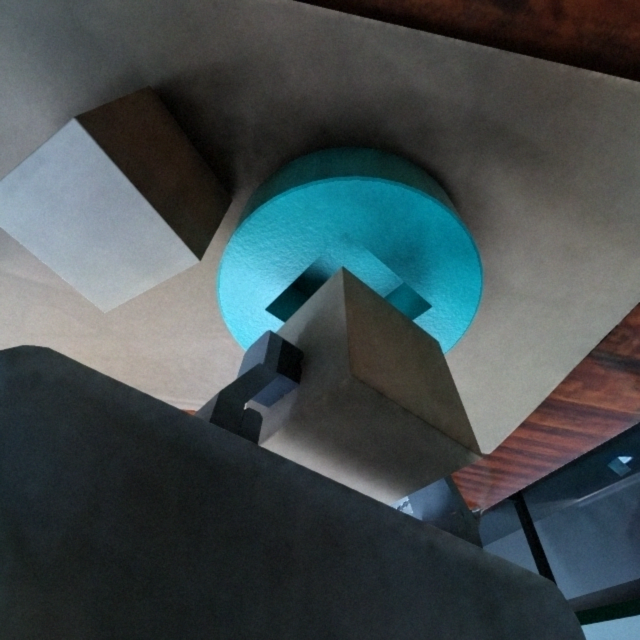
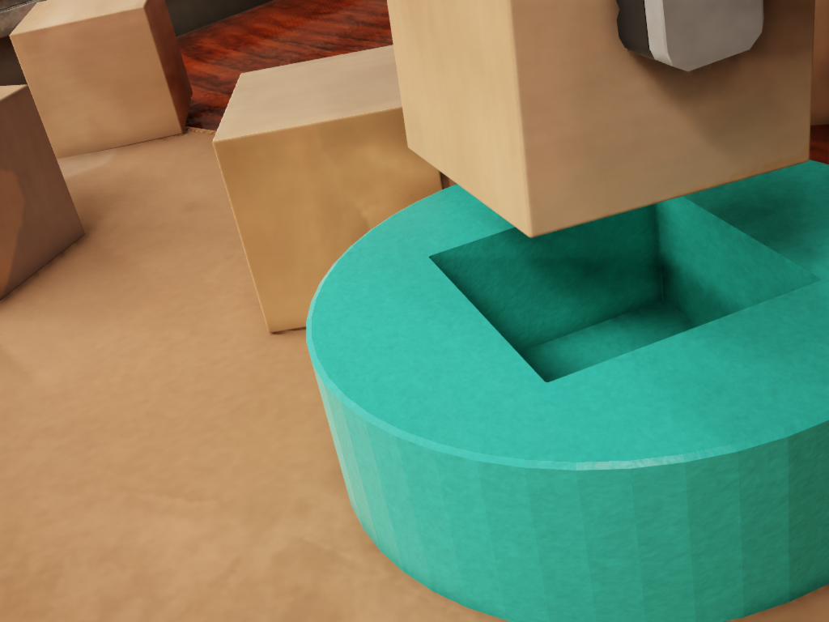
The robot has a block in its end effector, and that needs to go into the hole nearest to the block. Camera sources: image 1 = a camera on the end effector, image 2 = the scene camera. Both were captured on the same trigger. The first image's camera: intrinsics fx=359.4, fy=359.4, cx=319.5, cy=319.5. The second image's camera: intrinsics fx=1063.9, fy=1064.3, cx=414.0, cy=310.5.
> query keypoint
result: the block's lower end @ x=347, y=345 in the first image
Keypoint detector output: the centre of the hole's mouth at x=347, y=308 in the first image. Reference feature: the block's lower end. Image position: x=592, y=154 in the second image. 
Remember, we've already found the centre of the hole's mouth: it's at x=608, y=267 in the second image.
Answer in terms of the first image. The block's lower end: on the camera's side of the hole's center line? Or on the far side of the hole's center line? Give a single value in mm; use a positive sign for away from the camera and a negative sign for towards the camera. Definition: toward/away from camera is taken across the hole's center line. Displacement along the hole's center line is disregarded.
0.5

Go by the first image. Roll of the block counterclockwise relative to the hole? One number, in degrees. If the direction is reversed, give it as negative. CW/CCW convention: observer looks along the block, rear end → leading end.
1

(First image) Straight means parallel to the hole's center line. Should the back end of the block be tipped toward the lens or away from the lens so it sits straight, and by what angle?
Away from the lens, 4°

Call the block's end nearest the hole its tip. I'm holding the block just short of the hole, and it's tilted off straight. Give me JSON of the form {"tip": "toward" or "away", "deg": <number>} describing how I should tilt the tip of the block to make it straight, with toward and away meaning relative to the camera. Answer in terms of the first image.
{"tip": "toward", "deg": 4}

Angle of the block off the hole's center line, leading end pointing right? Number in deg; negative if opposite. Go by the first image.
-2

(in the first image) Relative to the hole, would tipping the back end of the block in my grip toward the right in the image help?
No

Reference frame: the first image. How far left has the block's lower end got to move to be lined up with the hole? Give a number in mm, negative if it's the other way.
-0.8

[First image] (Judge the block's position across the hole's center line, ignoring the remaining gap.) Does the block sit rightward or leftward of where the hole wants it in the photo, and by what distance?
Leftward, 0.8 mm
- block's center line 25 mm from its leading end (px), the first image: x=351, y=385
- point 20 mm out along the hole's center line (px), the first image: x=348, y=334
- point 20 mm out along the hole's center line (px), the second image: x=599, y=182
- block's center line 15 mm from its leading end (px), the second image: x=588, y=82
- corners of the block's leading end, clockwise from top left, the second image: x=407, y=148, x=638, y=92, x=810, y=162, x=529, y=239
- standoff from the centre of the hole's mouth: 26.4 mm
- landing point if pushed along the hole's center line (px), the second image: x=604, y=268
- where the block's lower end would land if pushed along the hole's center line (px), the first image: x=346, y=309

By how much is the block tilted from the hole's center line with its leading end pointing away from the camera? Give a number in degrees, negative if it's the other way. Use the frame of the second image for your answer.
-3
